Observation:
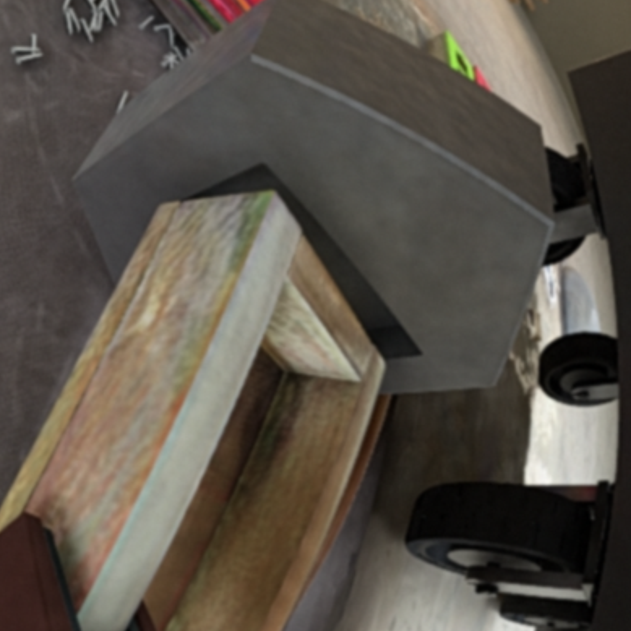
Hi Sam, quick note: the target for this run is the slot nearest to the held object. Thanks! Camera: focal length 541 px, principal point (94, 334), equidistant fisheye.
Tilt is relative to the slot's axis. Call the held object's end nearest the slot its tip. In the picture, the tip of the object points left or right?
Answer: right

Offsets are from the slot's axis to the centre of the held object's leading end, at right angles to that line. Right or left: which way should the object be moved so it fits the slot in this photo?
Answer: right

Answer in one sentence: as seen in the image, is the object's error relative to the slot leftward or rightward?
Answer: Its error is leftward.

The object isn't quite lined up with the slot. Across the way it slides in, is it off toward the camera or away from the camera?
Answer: toward

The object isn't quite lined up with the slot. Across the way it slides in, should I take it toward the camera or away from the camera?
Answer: away

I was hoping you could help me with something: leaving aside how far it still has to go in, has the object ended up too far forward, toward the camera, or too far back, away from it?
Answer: forward

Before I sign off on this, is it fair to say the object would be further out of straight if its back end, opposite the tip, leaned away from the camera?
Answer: Yes

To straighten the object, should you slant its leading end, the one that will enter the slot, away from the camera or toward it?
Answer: away

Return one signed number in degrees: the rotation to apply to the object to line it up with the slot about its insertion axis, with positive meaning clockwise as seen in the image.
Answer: -12
